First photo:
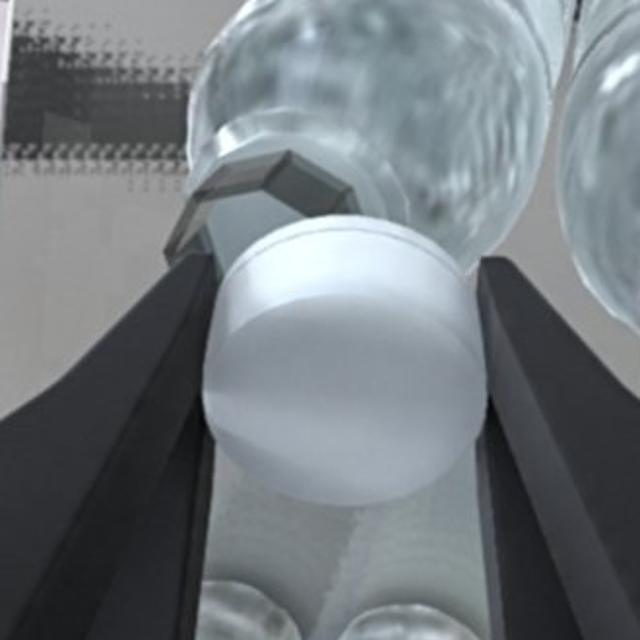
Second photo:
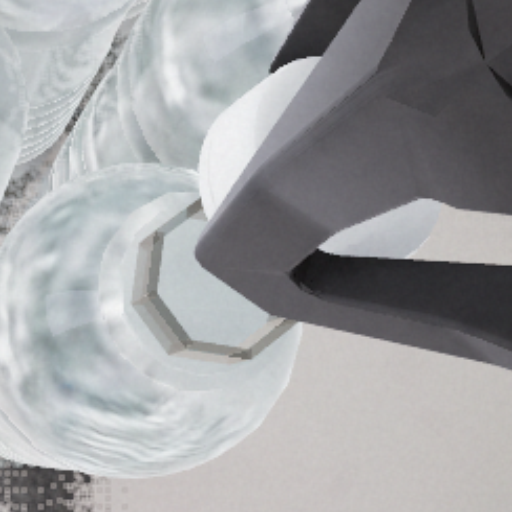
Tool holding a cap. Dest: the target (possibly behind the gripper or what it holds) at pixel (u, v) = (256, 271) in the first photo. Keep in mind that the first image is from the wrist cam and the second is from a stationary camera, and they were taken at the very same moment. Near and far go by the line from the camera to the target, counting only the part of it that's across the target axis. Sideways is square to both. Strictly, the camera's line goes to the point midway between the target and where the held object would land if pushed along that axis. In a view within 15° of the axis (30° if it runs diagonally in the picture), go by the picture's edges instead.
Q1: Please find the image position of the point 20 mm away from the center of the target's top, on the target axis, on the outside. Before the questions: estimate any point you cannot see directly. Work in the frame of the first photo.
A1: (194, 352)
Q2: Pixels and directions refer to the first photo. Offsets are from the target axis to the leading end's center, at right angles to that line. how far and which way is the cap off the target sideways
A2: 12.2 mm right
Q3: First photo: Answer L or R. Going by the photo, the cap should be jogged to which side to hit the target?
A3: L
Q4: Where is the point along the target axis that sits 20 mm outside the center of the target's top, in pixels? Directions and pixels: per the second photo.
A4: (274, 252)
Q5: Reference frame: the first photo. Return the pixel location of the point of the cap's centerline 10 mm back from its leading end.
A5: (345, 383)
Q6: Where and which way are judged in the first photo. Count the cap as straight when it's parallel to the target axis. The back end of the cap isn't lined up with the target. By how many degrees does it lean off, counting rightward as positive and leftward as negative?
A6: +13°
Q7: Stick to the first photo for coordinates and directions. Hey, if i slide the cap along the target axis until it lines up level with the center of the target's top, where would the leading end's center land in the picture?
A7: (360, 299)
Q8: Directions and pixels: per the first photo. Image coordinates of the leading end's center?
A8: (346, 326)
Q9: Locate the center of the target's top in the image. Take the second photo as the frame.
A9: (228, 275)
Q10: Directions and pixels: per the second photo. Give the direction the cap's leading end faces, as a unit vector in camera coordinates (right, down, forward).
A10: [-0.39, 0.32, 0.86]
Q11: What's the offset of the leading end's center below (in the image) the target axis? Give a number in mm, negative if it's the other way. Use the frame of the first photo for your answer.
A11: 2.2
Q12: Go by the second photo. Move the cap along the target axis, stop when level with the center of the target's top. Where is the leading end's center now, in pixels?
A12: (276, 203)
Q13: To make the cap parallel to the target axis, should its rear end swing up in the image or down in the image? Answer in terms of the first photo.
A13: up
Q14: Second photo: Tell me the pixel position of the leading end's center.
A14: (292, 193)
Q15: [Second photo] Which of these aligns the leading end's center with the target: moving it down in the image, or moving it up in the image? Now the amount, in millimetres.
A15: down, 5.4 mm
